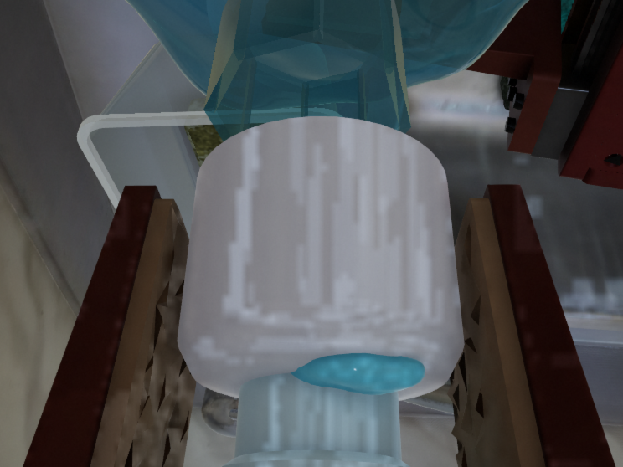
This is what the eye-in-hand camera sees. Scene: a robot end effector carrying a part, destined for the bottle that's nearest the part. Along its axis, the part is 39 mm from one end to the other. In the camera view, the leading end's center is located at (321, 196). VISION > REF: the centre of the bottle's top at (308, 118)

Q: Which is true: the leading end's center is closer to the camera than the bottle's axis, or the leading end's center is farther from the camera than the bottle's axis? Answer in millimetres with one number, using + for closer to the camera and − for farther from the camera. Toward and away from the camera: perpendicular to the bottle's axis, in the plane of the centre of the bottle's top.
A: -6
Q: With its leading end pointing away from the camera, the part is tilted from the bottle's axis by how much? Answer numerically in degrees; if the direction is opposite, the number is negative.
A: -7
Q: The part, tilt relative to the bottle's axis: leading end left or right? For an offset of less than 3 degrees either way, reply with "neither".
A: neither
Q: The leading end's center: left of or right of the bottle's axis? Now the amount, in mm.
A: Right, 2 mm
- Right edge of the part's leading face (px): (444, 199)
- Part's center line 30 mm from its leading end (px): (319, 449)
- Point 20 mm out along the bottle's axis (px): (302, 254)
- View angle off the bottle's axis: 44 degrees
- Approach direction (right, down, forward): [0.02, -0.81, 0.58]
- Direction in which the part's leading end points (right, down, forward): [0.01, -0.88, 0.48]
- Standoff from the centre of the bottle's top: 7 mm
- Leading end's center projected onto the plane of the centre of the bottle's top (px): (322, 154)
